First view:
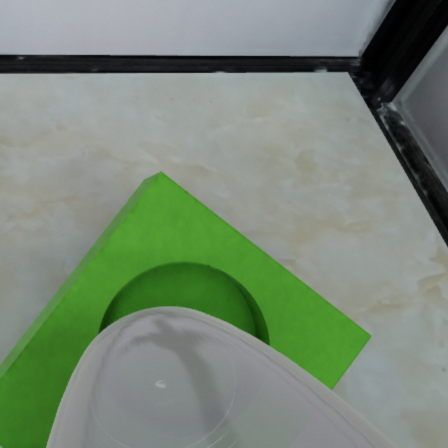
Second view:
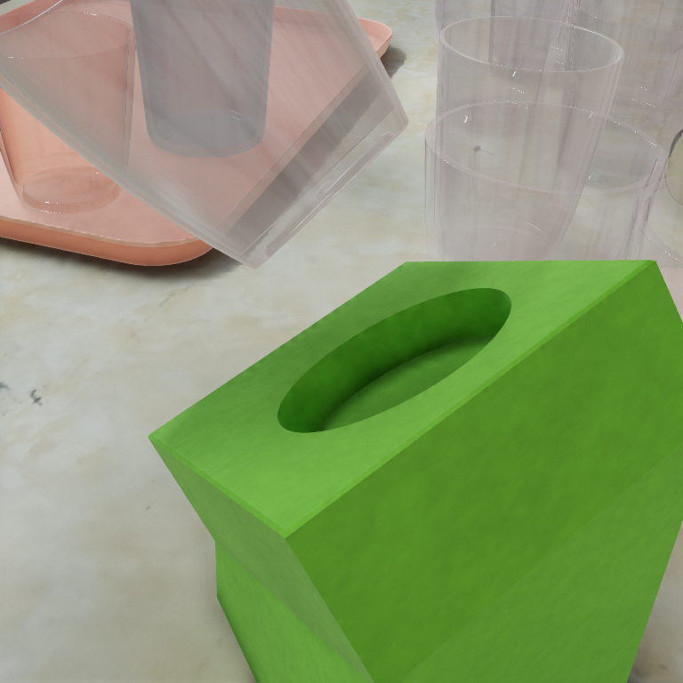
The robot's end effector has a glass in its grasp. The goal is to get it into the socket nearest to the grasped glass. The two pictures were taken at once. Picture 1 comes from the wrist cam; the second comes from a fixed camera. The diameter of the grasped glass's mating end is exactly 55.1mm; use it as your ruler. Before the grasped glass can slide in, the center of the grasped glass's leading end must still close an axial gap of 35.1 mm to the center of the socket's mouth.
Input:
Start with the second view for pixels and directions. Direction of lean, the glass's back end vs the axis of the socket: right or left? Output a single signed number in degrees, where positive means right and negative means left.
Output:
-15
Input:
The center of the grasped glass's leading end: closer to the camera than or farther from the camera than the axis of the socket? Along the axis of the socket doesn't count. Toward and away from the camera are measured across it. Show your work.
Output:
The second view: leading end at (331, 197), socket at (391, 356)
The first view: leading end at (162, 387), socket at (183, 348)
Let g be the gap along the axis, d the offset away from the second view's camera, and s the offset to the right in the second view
s ≈ 5.2 mm
In the second view it looks 37.5 mm out along the axis: 0.95 g + 0.31 d = 37.5
In the first view it looks 11.4 mm across the axis (down is positive): 0.96 d - 0.27 s = 11.4
Solving: g = 35.1 mm, d = 13.3 mm
Answer: farther
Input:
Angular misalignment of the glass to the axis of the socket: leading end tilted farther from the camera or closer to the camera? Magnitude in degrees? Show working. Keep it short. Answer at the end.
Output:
If it were straight, the glass would be seen about 82° from end-on
It's seen about 89° from end-on
Its back end leans 89 - 82 = 7° farther from the camera, so its leading end points closer to the camera
Answer: closer, 7 degrees
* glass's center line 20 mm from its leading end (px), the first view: (179, 436)
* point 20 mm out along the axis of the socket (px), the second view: (348, 278)
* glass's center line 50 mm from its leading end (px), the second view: (173, 28)
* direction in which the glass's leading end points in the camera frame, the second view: [0.69, 0.72, 0.13]
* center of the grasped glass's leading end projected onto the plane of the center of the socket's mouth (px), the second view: (402, 329)
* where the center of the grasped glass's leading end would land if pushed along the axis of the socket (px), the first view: (141, 356)
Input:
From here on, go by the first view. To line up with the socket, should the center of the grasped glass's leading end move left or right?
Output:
right
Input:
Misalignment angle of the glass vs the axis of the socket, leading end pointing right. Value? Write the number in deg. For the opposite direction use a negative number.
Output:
-1
